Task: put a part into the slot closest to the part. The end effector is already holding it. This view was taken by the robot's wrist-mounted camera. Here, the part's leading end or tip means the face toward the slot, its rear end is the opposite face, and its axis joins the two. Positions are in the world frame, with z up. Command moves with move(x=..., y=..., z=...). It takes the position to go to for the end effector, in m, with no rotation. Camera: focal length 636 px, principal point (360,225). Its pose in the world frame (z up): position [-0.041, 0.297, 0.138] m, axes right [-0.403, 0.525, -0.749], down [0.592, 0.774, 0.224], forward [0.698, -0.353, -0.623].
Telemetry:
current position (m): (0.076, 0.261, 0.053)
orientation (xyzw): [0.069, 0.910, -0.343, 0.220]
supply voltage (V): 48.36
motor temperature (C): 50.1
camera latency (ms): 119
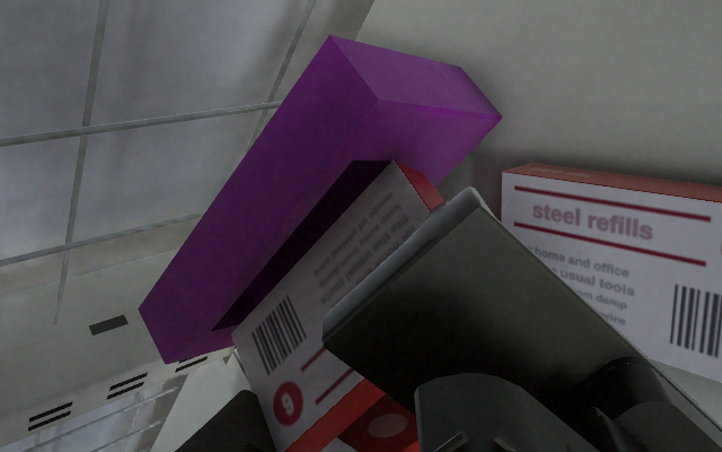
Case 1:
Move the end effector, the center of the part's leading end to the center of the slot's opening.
move(x=0.079, y=0.256, z=0.057)
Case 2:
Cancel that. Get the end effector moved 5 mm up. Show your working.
Now at (0.076, 0.261, 0.053)
Move by (0.000, 0.000, 0.005)
x: 0.076 + 0.000 = 0.076
y: 0.261 + 0.000 = 0.261
z: 0.053 + 0.005 = 0.058
So: move(x=0.076, y=0.261, z=0.058)
